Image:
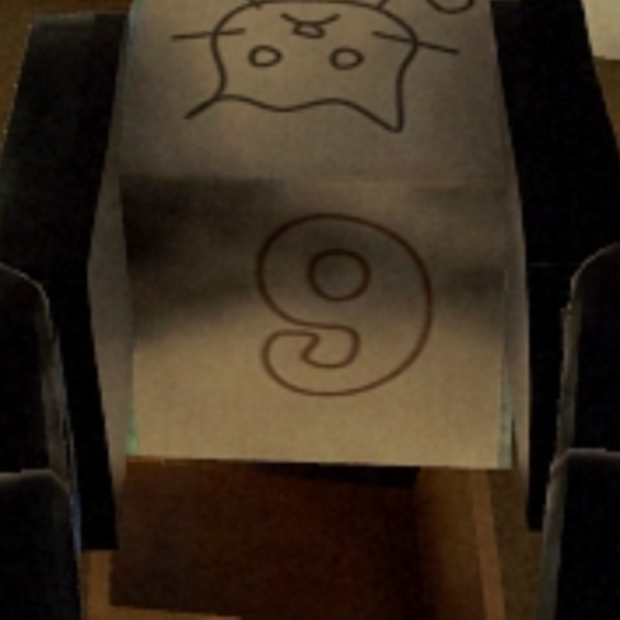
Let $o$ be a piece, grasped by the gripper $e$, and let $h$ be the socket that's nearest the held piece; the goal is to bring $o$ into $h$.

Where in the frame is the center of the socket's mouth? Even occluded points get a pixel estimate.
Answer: (293, 476)
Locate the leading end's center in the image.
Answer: (329, 330)
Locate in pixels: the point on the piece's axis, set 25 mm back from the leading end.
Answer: (321, 93)
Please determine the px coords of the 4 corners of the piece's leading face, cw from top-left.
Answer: (168, 204), (511, 212), (511, 474), (125, 461)
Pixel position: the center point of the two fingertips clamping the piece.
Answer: (308, 126)
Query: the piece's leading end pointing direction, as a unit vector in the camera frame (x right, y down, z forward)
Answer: [0.03, 0.80, 0.60]
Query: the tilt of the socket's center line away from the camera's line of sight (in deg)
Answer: 42.5°
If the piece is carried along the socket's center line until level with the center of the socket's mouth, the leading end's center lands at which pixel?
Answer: (287, 474)
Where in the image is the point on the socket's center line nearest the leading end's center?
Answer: (335, 332)
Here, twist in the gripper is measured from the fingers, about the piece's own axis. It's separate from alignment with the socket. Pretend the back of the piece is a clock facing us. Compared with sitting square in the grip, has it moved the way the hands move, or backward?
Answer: It has moved the way the hands move, 4.9°.
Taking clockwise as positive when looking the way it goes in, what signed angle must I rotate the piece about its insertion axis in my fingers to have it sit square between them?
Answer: -4.9°
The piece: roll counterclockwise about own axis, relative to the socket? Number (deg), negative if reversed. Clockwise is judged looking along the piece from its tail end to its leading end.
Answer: -6.2
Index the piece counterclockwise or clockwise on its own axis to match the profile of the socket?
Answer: Counterclockwise
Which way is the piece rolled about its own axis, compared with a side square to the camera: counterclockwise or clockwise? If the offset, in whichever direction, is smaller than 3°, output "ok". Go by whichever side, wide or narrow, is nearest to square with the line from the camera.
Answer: Clockwise
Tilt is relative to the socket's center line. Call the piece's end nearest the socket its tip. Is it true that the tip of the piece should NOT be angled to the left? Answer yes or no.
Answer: no
